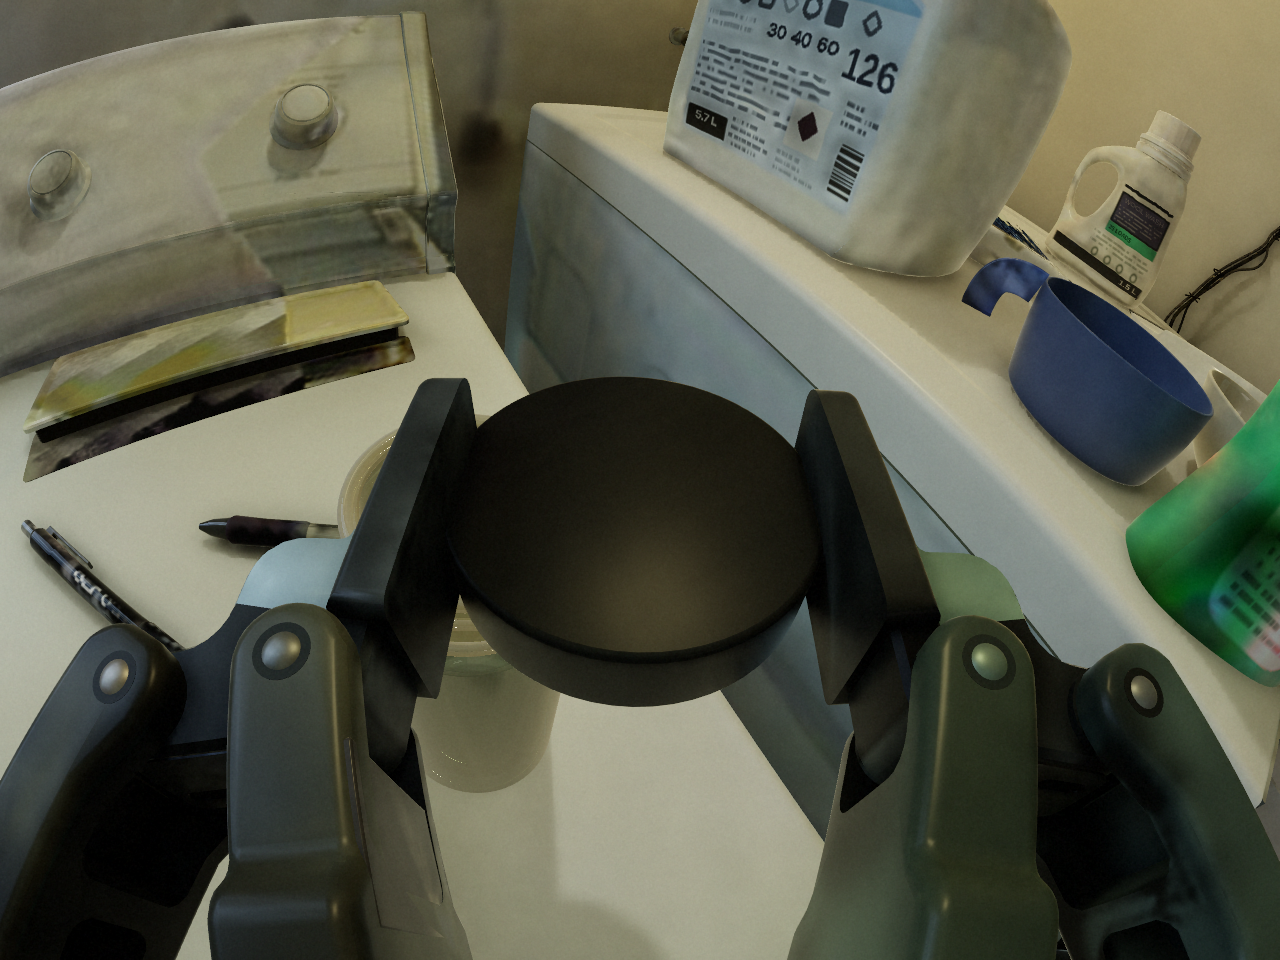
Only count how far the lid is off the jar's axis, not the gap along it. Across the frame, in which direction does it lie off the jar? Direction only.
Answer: right
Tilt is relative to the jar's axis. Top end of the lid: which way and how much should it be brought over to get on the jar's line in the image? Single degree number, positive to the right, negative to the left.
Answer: 8°
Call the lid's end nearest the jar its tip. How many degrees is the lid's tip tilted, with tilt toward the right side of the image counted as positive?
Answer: 8°
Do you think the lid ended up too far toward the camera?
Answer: Yes
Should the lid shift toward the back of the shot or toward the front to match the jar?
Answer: Toward the back
